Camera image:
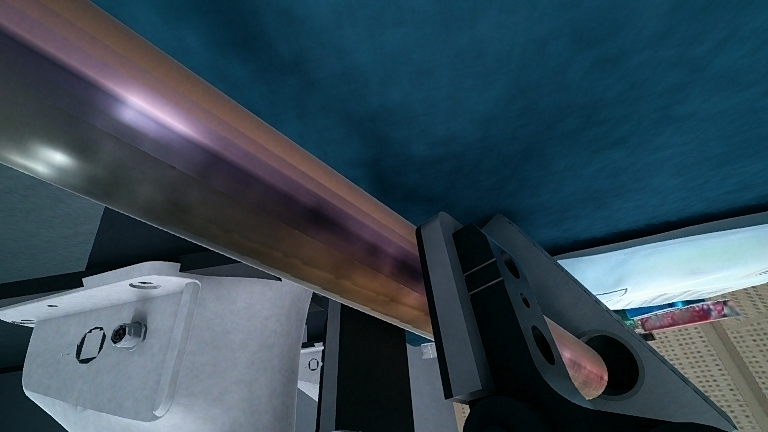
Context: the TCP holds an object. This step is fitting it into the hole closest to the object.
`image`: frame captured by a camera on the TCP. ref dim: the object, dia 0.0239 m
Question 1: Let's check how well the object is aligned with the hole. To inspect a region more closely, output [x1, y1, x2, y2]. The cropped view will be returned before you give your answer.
[500, 232, 700, 432]
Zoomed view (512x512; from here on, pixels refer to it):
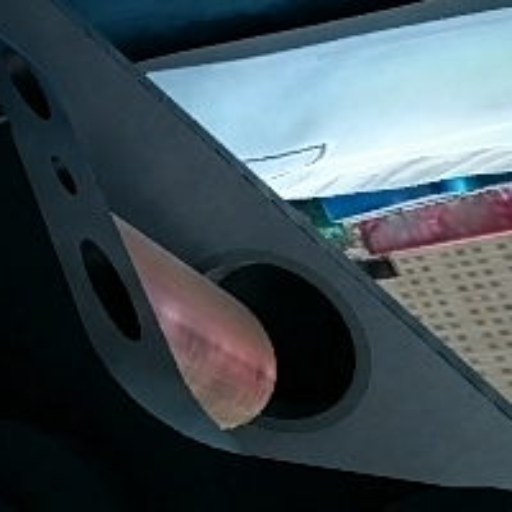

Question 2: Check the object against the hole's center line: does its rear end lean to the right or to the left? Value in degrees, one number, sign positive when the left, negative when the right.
+5

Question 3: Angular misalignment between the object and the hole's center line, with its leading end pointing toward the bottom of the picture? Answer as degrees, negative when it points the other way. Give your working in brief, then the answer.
Leading end at x=202, y=356
10 mm back along its center line: x=180, y=344
If it were straight, that would be at x=189, y=360
The difference has a component of 15.6 px toward the top of the picture
At about 6.51 px/mm, that's 15.6 / 6.51 = 2.4 mm
Its rear end leans asin(2.4 / 10) = 14° that way, so its leading end points toward the bottom of the picture
So: +14

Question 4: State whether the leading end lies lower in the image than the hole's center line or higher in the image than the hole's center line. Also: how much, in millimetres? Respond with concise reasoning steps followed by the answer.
Leading end at x=202, y=356, hole at x=263, y=337
Gap along the axis ≈ 6.8 mm
Pushed straight in, it lands at x=210, y=353
Its miss has a component of 18.8 px toward the bottom of the picture
Scale that way ≈ 6.14 px/mm
Offset = 18.8 / 6.14 = 3.1 mm
So: 3.1 mm lower

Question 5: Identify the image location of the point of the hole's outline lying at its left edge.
x=183, y=334

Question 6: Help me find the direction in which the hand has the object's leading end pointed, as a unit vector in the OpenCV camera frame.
[0.70, 0.47, 0.54]

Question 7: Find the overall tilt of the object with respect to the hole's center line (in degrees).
15
